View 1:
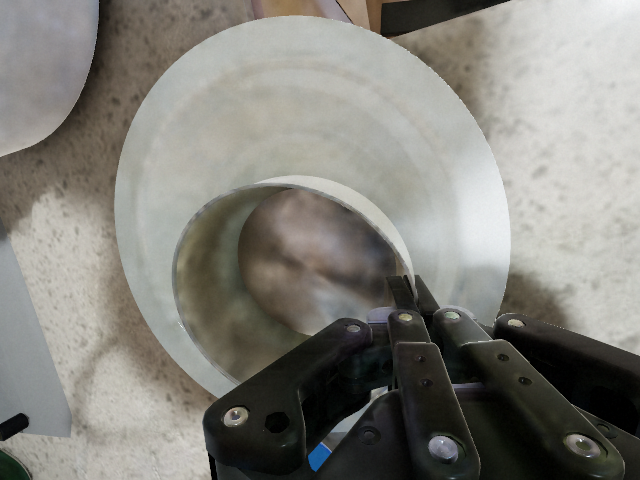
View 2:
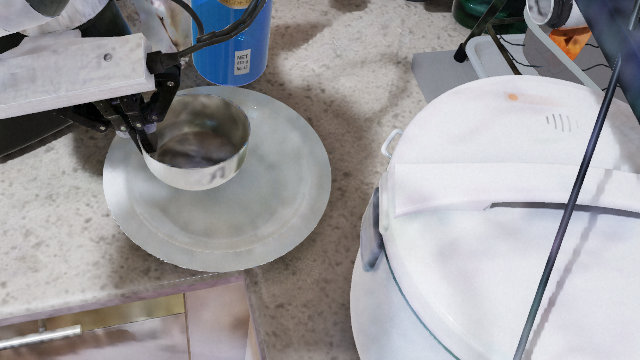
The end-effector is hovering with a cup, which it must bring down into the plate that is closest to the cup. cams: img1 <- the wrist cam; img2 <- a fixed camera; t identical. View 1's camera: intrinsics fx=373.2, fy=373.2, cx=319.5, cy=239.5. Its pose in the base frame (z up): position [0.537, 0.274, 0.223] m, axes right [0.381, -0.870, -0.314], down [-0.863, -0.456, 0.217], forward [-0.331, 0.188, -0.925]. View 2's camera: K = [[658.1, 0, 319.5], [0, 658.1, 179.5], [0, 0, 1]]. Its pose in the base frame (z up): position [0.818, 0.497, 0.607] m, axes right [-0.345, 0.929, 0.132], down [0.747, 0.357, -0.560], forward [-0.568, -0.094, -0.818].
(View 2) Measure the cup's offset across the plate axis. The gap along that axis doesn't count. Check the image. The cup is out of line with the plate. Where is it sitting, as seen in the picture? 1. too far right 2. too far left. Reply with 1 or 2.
2
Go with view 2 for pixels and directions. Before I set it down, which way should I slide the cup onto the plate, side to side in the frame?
Right
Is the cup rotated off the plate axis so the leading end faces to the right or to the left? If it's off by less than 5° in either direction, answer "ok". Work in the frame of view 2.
ok
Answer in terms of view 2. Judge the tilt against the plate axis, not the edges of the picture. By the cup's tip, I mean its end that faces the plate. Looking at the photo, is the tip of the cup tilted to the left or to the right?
To the right.
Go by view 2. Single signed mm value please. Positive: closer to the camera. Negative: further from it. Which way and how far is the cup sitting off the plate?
-7.5
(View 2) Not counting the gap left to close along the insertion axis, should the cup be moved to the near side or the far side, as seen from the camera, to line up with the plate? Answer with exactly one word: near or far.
near
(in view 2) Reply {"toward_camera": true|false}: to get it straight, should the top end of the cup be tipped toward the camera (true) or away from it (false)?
{"toward_camera": true}
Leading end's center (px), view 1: x=313, y=267
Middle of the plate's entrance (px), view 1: x=279, y=248
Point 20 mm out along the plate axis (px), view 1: x=263, y=257
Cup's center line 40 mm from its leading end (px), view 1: x=287, y=307
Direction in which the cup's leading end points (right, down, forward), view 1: [0.26, -0.37, 0.89]
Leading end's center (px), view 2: x=197, y=159
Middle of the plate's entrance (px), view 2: x=220, y=169
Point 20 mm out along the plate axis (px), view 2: x=220, y=158
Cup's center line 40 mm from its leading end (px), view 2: x=194, y=130
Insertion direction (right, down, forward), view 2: [-0.13, 0.56, 0.82]
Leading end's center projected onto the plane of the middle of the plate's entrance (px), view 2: x=197, y=164
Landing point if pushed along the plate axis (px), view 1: x=318, y=262
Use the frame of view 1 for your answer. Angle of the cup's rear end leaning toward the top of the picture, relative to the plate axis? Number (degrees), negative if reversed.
-9
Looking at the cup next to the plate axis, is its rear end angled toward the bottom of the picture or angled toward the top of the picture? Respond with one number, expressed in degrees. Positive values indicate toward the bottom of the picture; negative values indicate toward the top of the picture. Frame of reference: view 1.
9
